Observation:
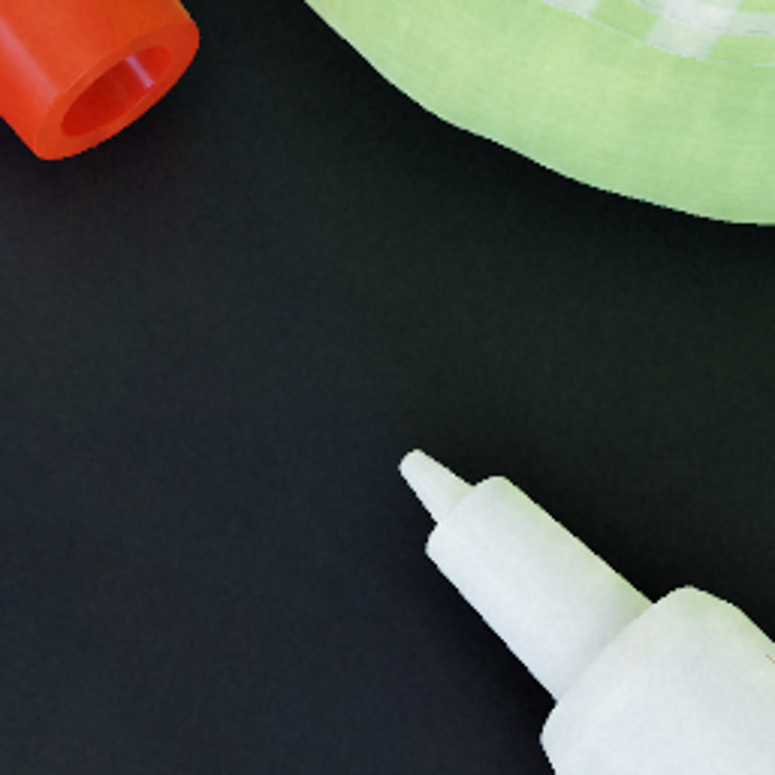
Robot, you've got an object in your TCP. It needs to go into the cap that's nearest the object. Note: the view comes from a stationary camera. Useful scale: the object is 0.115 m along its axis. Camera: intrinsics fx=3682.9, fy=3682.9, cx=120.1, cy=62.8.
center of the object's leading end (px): (407, 458)
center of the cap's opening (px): (117, 92)
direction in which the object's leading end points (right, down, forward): [-0.66, -0.63, 0.41]
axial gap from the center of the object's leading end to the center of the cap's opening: 36.9 mm
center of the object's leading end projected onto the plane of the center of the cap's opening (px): (121, 92)
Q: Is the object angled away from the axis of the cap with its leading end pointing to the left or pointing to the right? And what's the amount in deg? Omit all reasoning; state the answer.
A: left, 7°
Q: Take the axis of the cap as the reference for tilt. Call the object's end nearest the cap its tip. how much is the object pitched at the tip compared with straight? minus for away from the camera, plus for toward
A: -4°
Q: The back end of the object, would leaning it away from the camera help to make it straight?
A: Yes
